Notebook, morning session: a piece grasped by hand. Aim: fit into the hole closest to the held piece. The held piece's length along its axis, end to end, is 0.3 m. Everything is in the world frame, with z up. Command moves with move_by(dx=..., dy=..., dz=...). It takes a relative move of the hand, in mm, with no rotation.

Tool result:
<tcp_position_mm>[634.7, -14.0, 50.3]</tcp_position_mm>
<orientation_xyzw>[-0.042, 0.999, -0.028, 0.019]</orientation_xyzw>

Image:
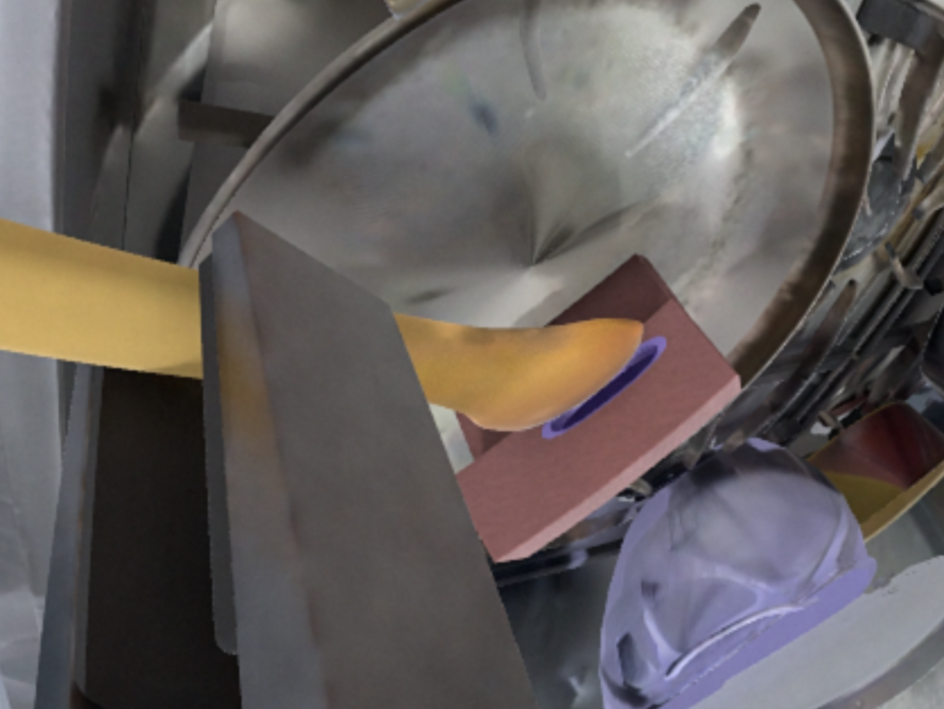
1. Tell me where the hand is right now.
[634.7, -14.0, 50.3]
